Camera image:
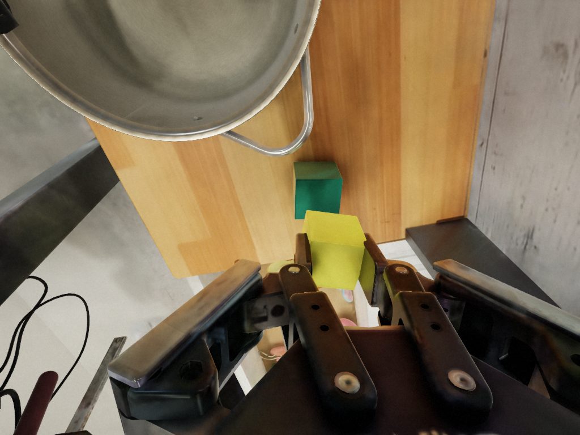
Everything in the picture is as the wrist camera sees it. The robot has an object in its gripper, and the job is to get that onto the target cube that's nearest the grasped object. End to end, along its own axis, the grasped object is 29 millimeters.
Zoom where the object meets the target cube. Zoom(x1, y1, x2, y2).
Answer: zoom(250, 140, 410, 300)
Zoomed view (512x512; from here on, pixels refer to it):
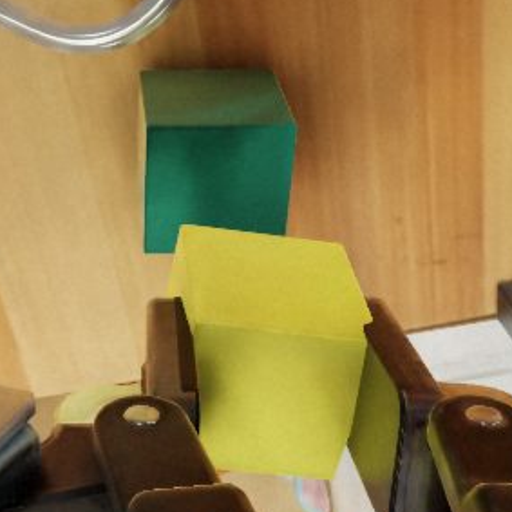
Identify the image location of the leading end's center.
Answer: (244, 299)
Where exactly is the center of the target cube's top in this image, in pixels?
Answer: (218, 192)
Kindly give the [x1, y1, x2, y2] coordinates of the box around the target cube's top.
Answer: [142, 124, 299, 256]
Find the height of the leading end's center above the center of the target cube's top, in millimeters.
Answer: 26.7
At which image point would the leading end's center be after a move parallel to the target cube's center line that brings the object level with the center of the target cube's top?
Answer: (226, 224)
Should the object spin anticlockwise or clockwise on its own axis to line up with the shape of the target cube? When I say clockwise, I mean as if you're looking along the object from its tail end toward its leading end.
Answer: anticlockwise
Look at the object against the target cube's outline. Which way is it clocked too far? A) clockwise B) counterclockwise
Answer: A
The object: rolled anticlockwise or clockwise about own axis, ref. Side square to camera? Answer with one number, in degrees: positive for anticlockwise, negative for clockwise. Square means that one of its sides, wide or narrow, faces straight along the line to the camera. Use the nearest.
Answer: -23
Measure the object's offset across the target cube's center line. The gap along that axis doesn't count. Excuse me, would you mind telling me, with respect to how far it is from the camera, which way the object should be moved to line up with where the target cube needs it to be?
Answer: Nearer the camera
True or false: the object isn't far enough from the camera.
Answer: False
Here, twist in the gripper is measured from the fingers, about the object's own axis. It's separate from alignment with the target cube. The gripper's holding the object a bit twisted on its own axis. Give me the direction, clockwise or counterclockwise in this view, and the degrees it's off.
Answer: Clockwise, 8°
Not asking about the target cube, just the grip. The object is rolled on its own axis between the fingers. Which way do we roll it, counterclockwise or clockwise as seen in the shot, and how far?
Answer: Counterclockwise, 8°
